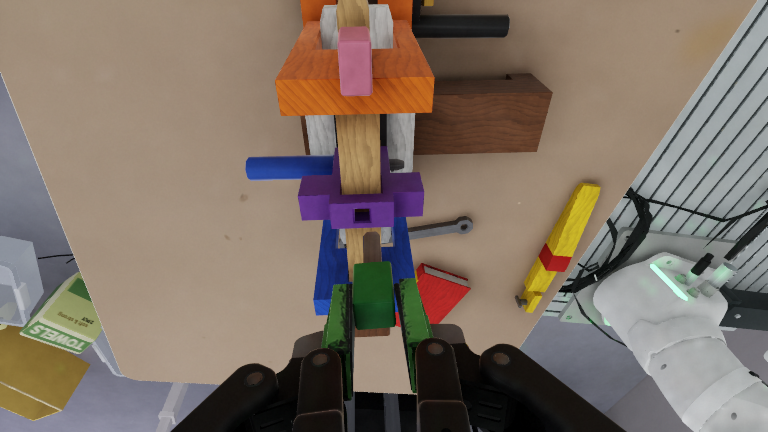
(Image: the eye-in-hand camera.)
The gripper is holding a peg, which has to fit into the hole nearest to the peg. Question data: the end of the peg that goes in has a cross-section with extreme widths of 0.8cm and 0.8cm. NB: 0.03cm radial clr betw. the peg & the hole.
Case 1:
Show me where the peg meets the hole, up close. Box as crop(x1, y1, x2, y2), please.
crop(310, 170, 450, 310)
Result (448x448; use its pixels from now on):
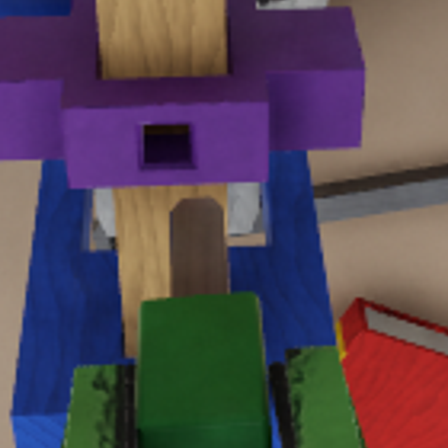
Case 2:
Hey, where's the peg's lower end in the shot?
x=197, y=209
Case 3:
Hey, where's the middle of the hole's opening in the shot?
x=166, y=146
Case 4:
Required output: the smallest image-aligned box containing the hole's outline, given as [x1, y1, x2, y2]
[138, 124, 193, 168]
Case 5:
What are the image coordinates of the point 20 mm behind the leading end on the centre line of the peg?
x=200, y=294
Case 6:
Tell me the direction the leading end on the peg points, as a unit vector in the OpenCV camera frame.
[-0.05, -0.55, 0.83]
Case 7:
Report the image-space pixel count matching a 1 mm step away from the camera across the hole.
4.5
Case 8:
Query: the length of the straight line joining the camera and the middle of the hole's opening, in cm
21.5 cm
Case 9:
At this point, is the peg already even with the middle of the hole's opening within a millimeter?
no
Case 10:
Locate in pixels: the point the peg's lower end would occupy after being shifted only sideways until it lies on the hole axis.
x=167, y=251
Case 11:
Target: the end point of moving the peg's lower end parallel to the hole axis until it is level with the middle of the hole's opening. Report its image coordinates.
x=194, y=106
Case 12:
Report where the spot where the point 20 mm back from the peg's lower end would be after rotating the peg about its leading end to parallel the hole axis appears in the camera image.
x=201, y=301
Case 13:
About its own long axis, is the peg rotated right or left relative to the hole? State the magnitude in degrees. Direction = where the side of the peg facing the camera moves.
3° left
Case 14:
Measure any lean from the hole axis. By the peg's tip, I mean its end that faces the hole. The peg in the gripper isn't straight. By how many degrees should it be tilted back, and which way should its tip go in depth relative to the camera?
4°, tip toward the camera
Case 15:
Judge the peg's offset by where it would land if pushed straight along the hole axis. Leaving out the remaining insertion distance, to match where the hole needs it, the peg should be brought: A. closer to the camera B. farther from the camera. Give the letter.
B
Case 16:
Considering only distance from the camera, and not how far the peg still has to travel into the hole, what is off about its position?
It is too close to the camera
